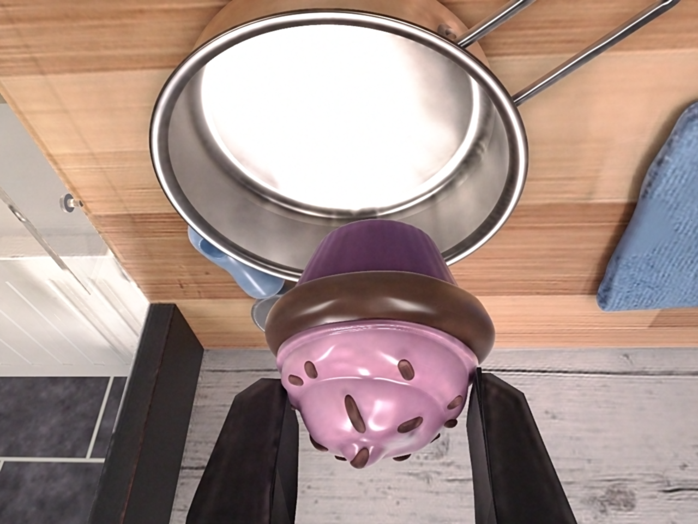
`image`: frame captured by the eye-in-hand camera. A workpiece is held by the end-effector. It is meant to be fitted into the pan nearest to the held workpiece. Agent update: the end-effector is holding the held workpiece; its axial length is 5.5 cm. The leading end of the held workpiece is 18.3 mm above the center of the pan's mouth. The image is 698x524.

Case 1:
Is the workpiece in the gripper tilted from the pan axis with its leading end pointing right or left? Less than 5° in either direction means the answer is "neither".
neither
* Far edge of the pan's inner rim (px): (335,279)
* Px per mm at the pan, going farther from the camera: 2.6
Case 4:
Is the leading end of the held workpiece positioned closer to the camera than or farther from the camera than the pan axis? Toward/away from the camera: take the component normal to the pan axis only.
Farther
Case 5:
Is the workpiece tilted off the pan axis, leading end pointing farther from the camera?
No
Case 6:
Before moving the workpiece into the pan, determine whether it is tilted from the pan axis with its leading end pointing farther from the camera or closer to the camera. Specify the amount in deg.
3° closer
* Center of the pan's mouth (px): (334,184)
